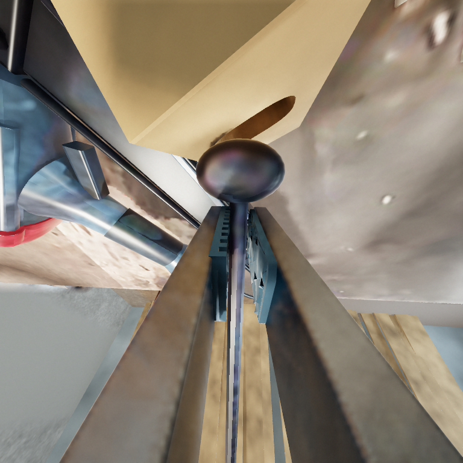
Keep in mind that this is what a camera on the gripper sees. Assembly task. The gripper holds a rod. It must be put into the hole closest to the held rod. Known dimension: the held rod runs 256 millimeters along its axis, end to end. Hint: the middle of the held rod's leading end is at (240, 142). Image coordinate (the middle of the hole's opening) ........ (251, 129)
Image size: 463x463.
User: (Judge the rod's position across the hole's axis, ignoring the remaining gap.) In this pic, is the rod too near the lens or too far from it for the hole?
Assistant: Too near

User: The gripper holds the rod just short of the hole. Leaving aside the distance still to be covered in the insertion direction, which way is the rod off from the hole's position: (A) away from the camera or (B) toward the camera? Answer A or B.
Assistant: B

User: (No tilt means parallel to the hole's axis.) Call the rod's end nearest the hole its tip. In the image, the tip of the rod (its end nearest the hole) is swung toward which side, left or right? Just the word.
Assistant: right

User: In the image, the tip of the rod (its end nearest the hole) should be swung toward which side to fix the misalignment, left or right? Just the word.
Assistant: left
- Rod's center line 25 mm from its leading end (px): (238, 201)
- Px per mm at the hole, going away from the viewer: 0.7
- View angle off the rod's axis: 72 degrees
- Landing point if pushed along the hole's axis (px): (234, 129)
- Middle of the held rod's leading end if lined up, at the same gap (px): (255, 141)
